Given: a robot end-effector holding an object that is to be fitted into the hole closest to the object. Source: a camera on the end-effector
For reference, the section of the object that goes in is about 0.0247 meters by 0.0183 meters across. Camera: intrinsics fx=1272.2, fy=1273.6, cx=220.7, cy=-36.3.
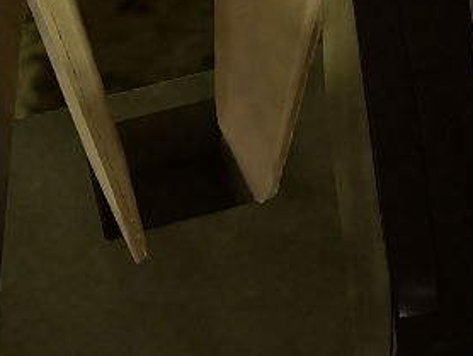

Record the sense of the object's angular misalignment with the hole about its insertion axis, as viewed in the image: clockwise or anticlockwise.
anticlockwise
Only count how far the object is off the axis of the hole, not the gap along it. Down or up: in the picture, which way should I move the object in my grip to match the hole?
up
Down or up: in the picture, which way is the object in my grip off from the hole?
down
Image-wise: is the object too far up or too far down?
Too far down
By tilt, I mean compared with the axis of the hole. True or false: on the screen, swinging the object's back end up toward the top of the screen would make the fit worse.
False
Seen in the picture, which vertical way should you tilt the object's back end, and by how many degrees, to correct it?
Up, 4°
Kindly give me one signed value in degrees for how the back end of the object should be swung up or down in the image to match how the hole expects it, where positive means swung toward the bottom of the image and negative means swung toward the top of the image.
-4°
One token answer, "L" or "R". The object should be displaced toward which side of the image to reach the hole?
L
